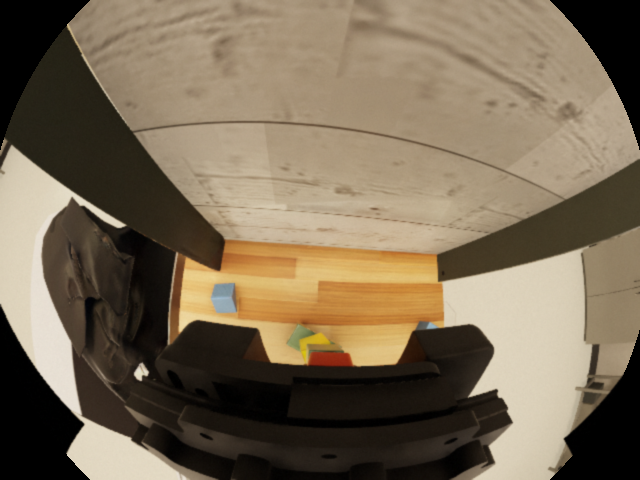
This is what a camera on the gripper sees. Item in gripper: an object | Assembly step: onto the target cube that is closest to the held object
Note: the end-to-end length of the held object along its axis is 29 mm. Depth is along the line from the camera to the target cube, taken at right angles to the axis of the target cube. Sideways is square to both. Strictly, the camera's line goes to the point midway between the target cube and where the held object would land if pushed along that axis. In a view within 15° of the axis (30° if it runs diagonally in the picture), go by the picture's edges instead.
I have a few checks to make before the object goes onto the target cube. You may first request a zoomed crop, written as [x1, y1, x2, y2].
[290, 320, 390, 420]
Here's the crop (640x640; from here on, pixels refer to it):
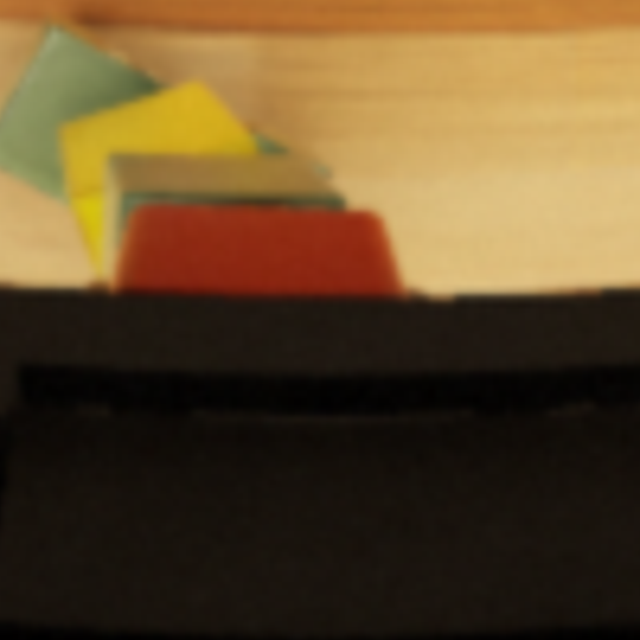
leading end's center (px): [252, 321]
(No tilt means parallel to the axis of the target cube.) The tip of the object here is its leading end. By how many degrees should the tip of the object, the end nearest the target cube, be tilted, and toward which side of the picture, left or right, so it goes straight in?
10° to the left
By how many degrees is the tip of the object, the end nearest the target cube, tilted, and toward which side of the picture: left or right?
10° to the right
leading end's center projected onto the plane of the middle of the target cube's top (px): [230, 280]
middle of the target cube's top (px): [230, 303]
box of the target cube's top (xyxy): [108, 192, 350, 405]
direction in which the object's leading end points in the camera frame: [0.04, 0.18, 0.98]
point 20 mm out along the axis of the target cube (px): [255, 351]
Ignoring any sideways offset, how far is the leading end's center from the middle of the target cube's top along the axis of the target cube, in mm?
Can't tell exactly from this far: about 7 to 27 mm. A closer look would help.
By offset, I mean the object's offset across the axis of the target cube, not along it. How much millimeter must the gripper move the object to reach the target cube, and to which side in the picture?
1 mm to the left
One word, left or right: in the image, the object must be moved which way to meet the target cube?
left
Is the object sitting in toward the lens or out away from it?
in
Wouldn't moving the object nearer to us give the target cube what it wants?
No
